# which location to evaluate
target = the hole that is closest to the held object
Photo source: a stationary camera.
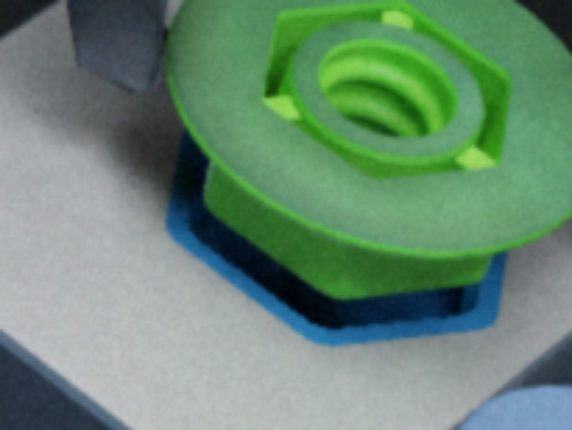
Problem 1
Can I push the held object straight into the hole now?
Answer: Yes. It's lined up and straight, so slide it straight in.

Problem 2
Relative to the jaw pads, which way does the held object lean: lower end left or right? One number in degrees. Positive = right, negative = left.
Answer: 0

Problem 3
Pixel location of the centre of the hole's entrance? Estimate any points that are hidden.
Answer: [341, 214]

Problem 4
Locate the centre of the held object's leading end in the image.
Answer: [351, 192]

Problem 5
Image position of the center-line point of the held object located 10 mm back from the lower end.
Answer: [382, 105]

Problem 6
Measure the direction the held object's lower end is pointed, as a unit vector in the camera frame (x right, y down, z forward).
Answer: [-0.21, 0.73, 0.65]

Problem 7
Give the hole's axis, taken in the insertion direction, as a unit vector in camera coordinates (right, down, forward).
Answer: [-0.23, 0.73, 0.65]

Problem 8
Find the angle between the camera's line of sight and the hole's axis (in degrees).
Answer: 49°

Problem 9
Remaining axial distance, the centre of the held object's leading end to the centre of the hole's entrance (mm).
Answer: 2.9 mm

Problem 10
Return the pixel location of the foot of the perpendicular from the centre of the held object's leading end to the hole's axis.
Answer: [350, 190]

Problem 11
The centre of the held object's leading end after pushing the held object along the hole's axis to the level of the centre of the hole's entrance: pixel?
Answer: [341, 216]
